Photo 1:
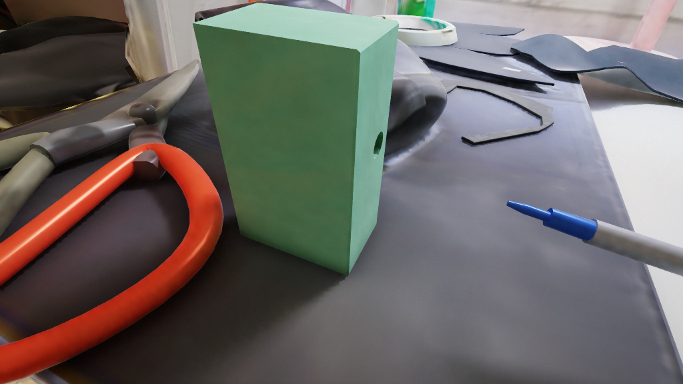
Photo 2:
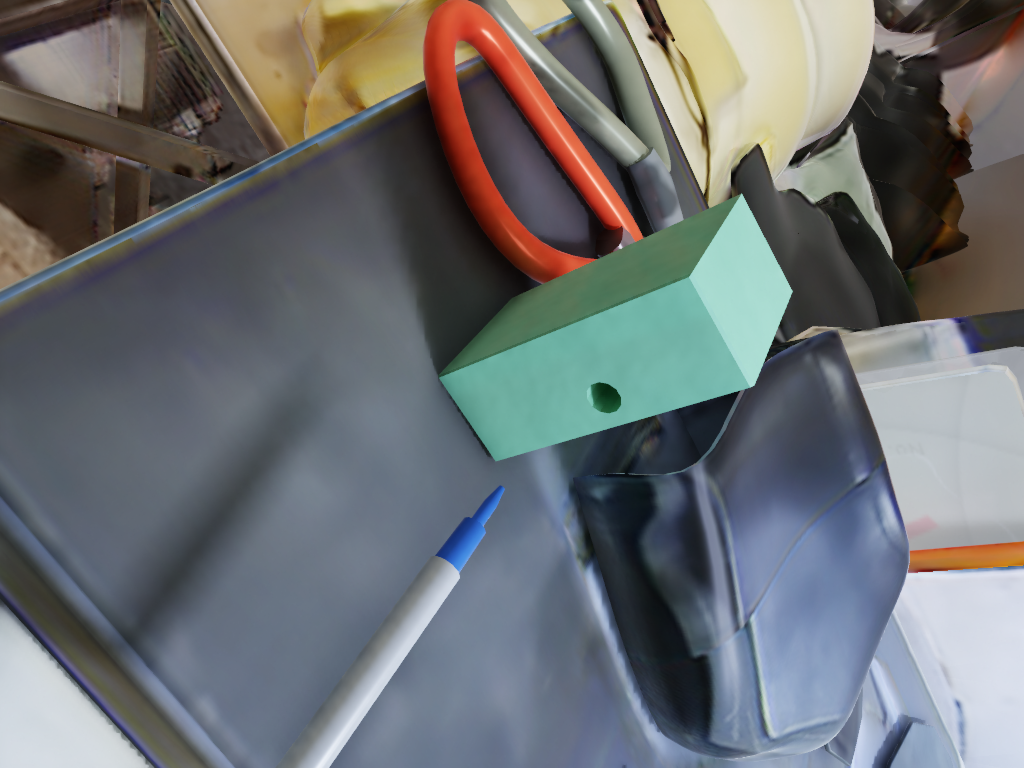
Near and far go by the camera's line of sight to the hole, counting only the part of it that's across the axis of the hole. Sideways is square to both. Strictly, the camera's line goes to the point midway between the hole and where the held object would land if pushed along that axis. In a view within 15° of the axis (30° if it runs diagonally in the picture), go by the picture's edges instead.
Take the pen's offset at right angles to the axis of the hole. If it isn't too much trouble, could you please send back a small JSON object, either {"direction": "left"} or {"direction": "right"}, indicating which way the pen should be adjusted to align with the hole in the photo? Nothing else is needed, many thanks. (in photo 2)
{"direction": "right"}

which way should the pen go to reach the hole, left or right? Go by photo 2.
right

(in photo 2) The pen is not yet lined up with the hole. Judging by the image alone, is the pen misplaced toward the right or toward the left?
Toward the left

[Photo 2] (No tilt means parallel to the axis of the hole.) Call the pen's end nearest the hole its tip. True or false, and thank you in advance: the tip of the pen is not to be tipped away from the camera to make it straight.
False

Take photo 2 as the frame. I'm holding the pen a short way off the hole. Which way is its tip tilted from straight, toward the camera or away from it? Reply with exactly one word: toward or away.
toward
